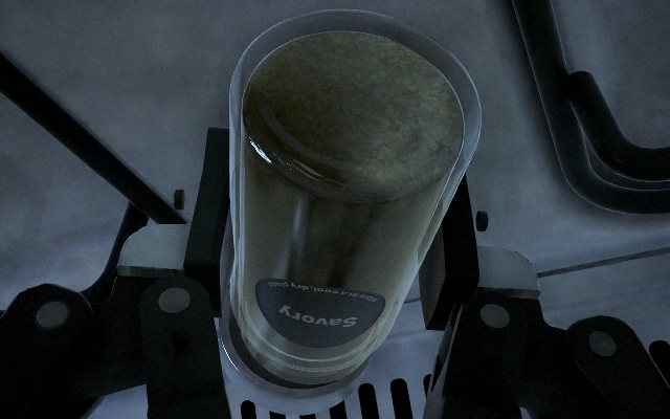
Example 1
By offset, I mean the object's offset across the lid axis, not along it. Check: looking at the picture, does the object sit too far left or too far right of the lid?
Too far right
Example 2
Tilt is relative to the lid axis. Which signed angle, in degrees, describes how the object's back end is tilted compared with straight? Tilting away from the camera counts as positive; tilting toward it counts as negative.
-2°
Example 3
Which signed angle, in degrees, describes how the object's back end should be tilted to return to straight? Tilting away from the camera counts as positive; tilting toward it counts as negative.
+2°
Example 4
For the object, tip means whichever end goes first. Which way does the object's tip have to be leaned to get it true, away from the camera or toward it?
Toward
